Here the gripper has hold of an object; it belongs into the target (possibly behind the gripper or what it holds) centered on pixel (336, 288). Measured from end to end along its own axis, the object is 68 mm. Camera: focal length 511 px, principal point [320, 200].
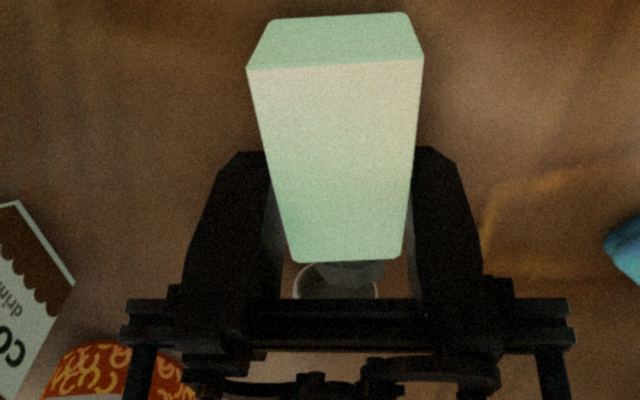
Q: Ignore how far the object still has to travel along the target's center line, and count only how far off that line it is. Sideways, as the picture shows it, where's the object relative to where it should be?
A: Too far right
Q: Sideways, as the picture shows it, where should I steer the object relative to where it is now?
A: Further left
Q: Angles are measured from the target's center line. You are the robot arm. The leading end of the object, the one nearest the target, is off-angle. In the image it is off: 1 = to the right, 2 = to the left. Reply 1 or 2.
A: 1
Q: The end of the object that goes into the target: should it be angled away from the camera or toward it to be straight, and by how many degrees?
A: Away from the camera, 3°
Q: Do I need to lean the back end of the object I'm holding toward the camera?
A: Yes.
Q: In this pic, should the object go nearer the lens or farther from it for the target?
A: Farther
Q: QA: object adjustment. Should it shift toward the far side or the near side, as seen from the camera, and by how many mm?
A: Far side, 2.9 mm
